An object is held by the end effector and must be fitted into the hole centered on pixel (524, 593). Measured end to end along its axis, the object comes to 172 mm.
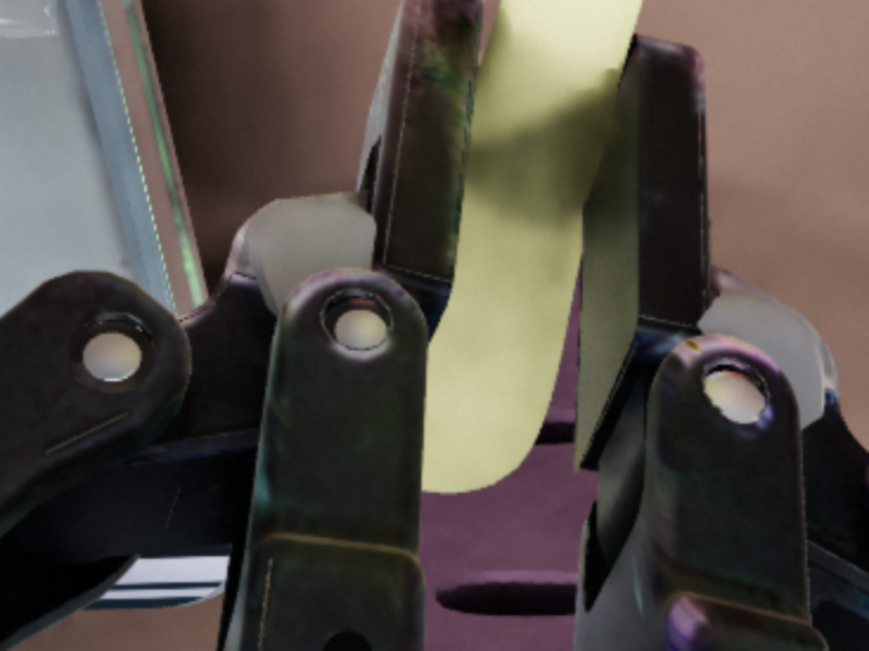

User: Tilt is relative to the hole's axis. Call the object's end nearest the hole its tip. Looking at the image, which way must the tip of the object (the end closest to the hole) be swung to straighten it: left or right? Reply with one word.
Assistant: right
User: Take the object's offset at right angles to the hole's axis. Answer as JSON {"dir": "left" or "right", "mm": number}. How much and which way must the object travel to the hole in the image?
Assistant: {"dir": "right", "mm": 12.5}
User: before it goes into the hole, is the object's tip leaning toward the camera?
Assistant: no
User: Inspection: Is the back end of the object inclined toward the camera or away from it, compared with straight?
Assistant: The back end is inclined 10° toward the camera.
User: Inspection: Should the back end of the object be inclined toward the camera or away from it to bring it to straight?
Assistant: The back end should be inclined 10° away from the camera.
